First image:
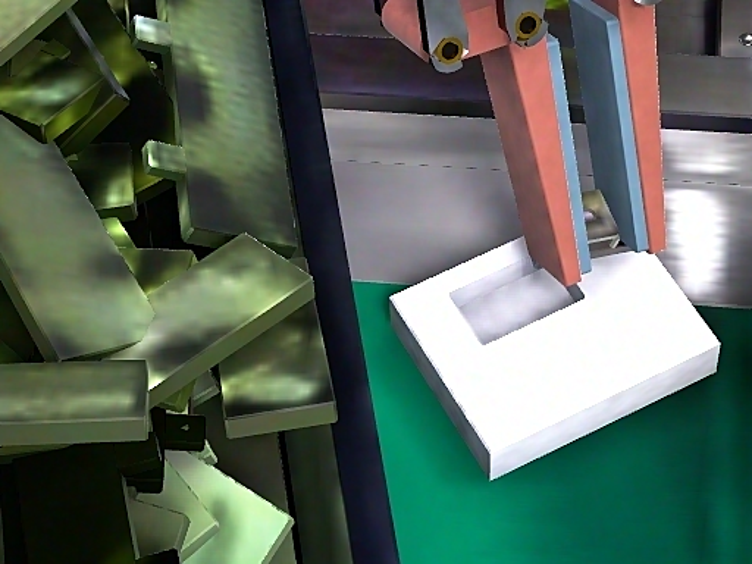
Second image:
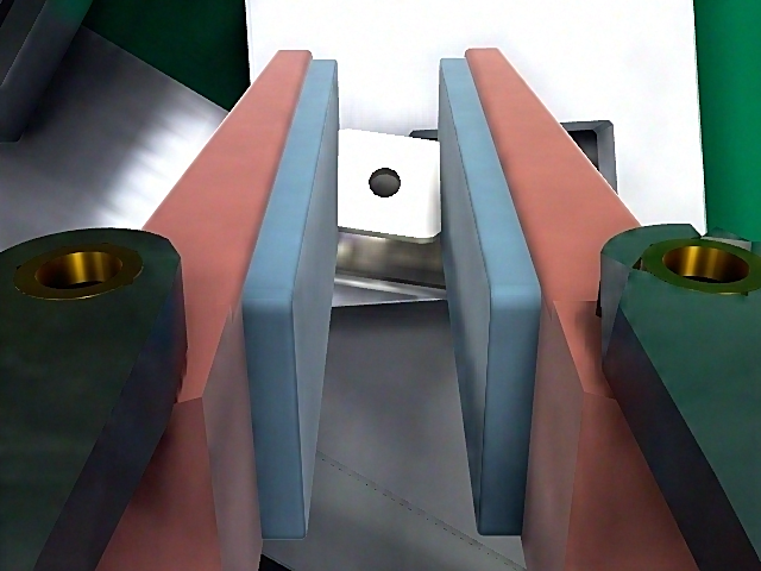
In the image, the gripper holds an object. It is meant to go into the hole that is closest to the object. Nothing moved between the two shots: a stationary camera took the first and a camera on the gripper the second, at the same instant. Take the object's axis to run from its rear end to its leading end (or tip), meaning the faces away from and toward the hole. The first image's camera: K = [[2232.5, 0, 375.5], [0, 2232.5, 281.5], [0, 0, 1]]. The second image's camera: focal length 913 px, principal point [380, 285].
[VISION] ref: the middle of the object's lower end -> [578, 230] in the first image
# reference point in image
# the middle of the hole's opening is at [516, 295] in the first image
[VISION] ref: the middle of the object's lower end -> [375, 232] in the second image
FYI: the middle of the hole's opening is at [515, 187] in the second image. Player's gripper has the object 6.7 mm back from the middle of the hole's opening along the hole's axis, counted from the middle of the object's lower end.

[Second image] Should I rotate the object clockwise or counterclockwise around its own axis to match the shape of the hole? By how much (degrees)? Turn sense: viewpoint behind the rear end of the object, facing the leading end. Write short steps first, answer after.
Across its leading end, its midline runs from [274, 217] to [477, 246]
Matched to the hole, that would run from [273, 239] to [478, 225]
So it's rolled about 13° clockwise
Final answer: Counterclockwise, 13°
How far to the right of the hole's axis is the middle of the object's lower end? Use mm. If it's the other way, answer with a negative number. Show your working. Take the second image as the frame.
Leading end at [375, 232], hole at [515, 187]
Gap along the axis ≈ 6.7 mm
Pushed straight in, it lands at [373, 234]
Its miss has a component of 141.8 px left
Scale that way ≈ 7.22 px/mm
Offset = 141.8 / 7.22 = 19.6 mm
Final answer: -19.6
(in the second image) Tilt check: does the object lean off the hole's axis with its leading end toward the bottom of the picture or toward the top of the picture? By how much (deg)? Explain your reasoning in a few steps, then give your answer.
Leading end at [375, 232]
10 mm back along its center line: [374, 204]
If it were straight, that would be at [379, 227]
The difference has a component of 23.7 px toward the top of the picture
At about 8.4 px/mm, that's 23.7 / 8.4 = 2.8 mm
Its rear end leans asin(2.8 / 10) = 16° that way, so its leading end points toward the bottom of the picture
Final answer: Down, 16°
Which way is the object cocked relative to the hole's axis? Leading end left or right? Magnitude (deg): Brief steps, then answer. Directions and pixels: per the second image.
Leading end at [375, 232]
10 mm back along its center line: [374, 204]
If it were straight, that would be at [379, 227]
The difference has a component of 5.0 px left
At about 8.38 px/mm, that's 5.0 / 8.38 = 0.6 mm
Its rear end leans asin(0.6 / 10) = 3° that way, so its leading end points right
Final answer: Right, 3°
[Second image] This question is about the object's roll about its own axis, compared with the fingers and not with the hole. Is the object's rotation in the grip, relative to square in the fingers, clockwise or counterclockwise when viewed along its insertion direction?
Clockwise
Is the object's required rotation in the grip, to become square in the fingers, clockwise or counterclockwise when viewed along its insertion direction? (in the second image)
Counterclockwise
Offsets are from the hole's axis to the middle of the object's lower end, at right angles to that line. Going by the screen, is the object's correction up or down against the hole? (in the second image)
The correction is up on the screen.
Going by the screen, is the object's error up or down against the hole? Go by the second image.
The error is down on the screen.
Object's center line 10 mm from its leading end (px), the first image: [587, 214]
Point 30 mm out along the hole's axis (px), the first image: [518, 222]
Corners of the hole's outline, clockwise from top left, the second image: [408, 130], [613, 119], [620, 243], [416, 256]
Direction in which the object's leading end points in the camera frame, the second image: [0.01, 0.28, 0.96]
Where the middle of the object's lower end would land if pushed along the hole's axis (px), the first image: [577, 246]
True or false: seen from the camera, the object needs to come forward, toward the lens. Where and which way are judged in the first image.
True
